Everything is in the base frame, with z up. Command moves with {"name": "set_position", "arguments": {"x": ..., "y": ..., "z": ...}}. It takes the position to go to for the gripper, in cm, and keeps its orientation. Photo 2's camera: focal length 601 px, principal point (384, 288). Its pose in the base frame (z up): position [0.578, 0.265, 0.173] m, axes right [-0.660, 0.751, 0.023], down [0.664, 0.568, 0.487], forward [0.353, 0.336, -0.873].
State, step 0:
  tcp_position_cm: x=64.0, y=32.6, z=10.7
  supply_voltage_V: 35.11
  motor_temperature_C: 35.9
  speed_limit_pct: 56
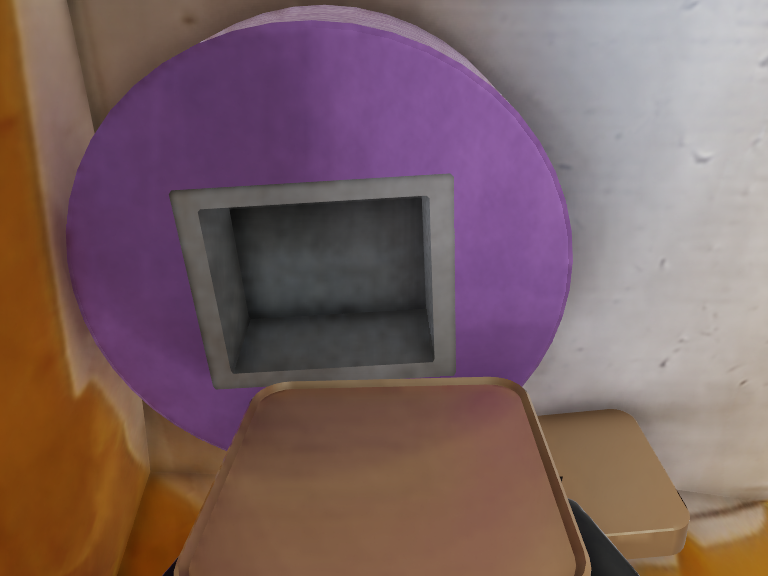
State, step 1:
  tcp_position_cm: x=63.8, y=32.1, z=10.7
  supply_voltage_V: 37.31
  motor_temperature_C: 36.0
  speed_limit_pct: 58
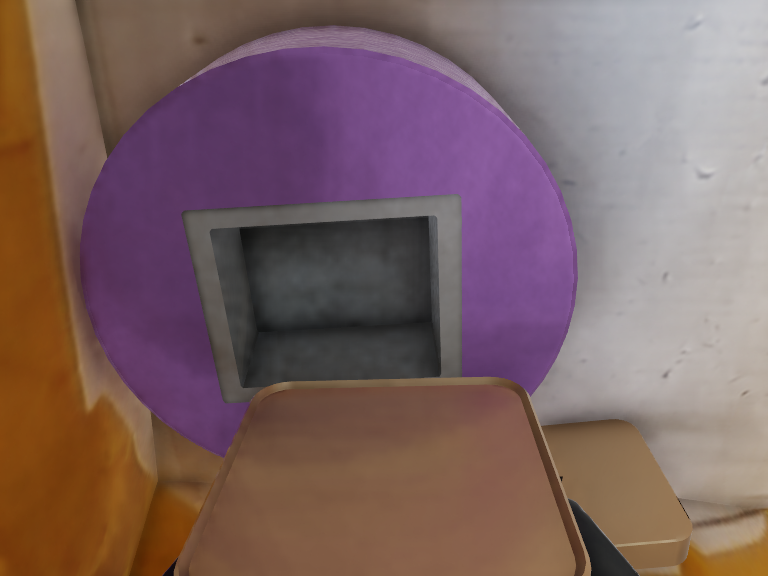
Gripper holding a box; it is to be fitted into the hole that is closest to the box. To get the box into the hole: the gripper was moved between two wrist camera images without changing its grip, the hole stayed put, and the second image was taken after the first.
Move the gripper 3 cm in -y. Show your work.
Now at x=63.8, y=32.1, z=10.7
Move by x=0.0, y=-3.0, z=0.0
x: 63.8 + 0.0 = 63.8
y: 32.1 - 3.0 = 29.1
z: 10.7 + 0.0 = 10.7
=> {"name": "set_position", "arguments": {"x": 63.8, "y": 29.1, "z": 10.7}}

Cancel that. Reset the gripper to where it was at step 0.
{"name": "set_position", "arguments": {"x": 64.0, "y": 32.6, "z": 10.7}}
